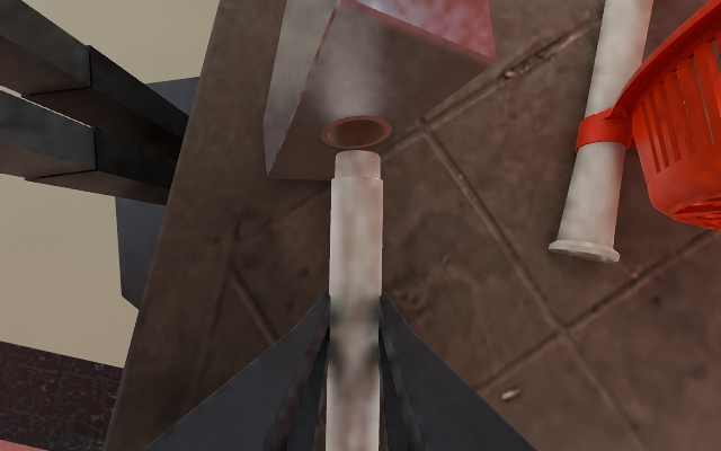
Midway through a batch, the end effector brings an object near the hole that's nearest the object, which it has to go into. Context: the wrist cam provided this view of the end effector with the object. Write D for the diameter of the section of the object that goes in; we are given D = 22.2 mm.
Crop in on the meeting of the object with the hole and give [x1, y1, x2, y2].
[140, 50, 450, 360]
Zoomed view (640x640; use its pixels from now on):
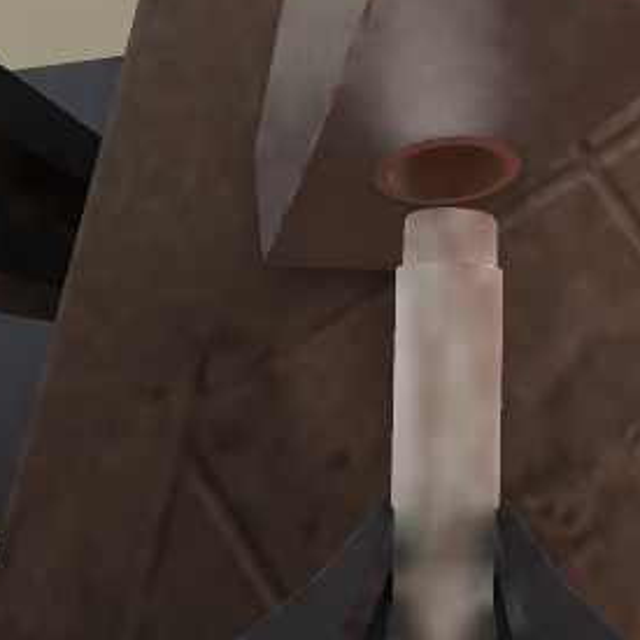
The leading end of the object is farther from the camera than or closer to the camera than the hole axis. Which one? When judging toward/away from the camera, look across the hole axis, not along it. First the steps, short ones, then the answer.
Leading end at [450, 219], hole at [447, 175]
Gap along the axis ≈ 8.1 mm
Pushed straight in, it lands at [447, 181]
Its miss has a component of 6.1 px farther from the camera
Scale that way ≈ 2.13 px/mm
Offset = 6.1 / 2.13 = 2.9 mm
Final answer: farther
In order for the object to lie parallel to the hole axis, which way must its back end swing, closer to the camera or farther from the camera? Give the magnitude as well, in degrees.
closer, 6 degrees
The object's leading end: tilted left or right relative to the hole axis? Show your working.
Leading end at [450, 219]
50 mm back along its center line: [446, 457]
If it were straight, that would be at [476, 461]
The difference has a component of 30.5 px left
At about 4.84 px/mm, that's 30.5 / 4.84 = 6.3 mm
Its back end leans asin(6.3 / 50) = 7° that way, so its leading end points right
Final answer: right
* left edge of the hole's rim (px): [389, 181]
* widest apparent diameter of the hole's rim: 119 px
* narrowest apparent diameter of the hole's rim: 53 px
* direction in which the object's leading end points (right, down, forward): [0.02, -1.00, -0.05]
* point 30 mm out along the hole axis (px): [463, 321]
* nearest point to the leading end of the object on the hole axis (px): [451, 213]
